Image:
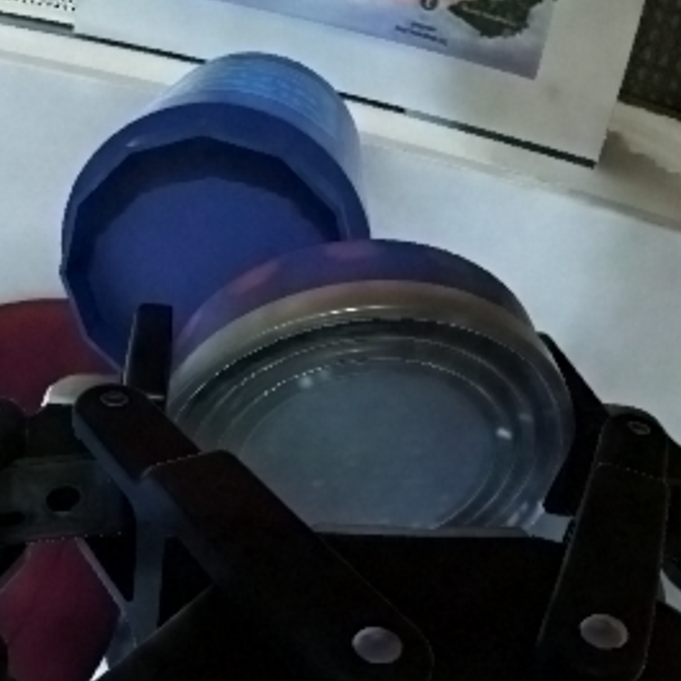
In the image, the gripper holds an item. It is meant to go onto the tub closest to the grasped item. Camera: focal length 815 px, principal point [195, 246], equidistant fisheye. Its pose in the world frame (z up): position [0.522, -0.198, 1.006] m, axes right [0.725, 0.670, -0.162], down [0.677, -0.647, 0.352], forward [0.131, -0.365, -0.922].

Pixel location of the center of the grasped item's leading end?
[354, 404]
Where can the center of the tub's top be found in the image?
[203, 278]
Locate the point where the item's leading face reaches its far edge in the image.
[316, 524]
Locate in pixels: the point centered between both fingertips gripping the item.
[339, 342]
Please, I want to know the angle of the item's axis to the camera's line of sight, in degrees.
44°
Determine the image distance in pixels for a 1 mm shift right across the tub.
4.6
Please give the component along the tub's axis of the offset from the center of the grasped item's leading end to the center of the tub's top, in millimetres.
28 mm
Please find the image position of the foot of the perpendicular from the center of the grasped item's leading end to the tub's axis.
[180, 337]
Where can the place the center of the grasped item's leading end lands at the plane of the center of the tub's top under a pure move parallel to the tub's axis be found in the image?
[352, 336]
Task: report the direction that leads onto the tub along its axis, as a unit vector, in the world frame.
[0.00, 0.00, -1.00]
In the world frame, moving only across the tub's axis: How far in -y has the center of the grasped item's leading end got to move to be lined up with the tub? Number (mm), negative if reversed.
14
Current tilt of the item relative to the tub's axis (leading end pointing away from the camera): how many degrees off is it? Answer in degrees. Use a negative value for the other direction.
-11
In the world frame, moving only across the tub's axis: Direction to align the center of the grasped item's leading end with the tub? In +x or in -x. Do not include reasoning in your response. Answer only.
-x
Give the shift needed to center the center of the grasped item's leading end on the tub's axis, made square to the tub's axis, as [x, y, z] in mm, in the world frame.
[-32.3, -14.1, 0.0]
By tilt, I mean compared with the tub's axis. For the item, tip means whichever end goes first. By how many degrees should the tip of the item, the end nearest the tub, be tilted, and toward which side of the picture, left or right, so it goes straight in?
8° to the right
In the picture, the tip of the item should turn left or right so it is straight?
right
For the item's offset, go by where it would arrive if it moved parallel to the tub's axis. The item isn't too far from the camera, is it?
Yes, it is.
